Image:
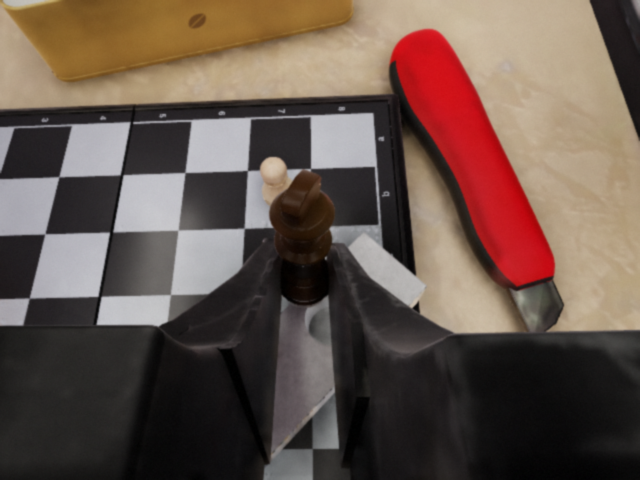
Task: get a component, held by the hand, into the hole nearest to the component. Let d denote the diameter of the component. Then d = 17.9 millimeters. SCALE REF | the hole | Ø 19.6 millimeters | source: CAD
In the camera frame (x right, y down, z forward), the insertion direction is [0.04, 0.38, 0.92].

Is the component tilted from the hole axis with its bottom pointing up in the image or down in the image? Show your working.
Bottom at (305, 285)
50 mm back along its center line: (301, 198)
If it were straight, that would be at (290, 225)
The difference has a component of 28.0 px up in the image
At about 3.73 px/mm, that's 28.0 / 3.73 = 7.5 mm
Its tail end leans asin(7.5 / 50) = 9° that way, so its bottom points down in the image
=> Down

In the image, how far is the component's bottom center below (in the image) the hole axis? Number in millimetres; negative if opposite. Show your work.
Bottom at (305, 285), hole at (331, 318)
Gap along the axis ≈ 17.0 mm
Pushed straight in, it lands at (308, 298)
Its miss has a component of 20.5 px up in the image
Scale that way ≈ 2.64 px/mm
Offset = 20.5 / 2.64 = 7.8 mm
=> -7.8

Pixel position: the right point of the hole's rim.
(358, 318)

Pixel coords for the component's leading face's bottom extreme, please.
(304, 309)

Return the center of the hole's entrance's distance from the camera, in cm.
16.8 cm

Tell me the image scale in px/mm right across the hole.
2.7

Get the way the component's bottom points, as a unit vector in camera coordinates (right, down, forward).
[-0.01, 0.51, 0.86]
